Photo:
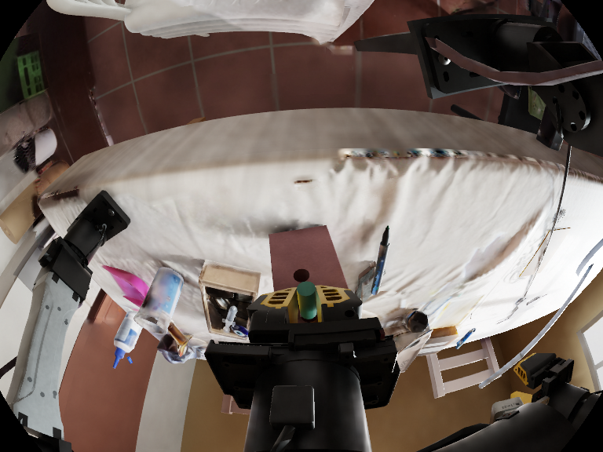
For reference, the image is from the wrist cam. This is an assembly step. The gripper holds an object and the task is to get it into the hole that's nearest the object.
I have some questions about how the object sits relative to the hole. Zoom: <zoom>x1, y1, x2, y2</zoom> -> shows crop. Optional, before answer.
<zoom>270, 260, 370, 360</zoom>
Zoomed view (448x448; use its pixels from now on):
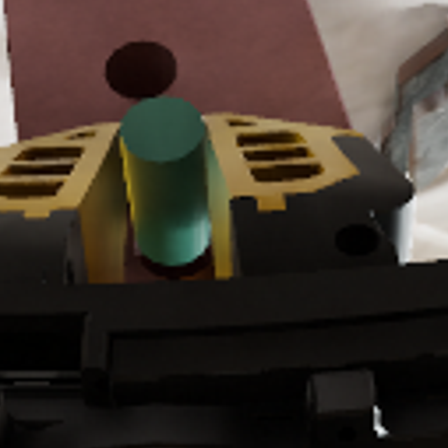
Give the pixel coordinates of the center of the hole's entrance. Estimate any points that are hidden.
(176, 242)
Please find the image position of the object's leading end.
(173, 234)
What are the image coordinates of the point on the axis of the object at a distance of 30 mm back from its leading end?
(164, 150)
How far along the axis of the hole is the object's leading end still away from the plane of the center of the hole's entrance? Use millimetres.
4.2 mm
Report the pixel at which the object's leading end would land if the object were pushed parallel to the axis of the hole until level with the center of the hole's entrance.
(174, 243)
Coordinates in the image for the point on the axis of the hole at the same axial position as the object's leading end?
(175, 233)
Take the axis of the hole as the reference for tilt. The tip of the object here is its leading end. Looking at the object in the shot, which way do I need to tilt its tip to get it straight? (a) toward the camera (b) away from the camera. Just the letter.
b
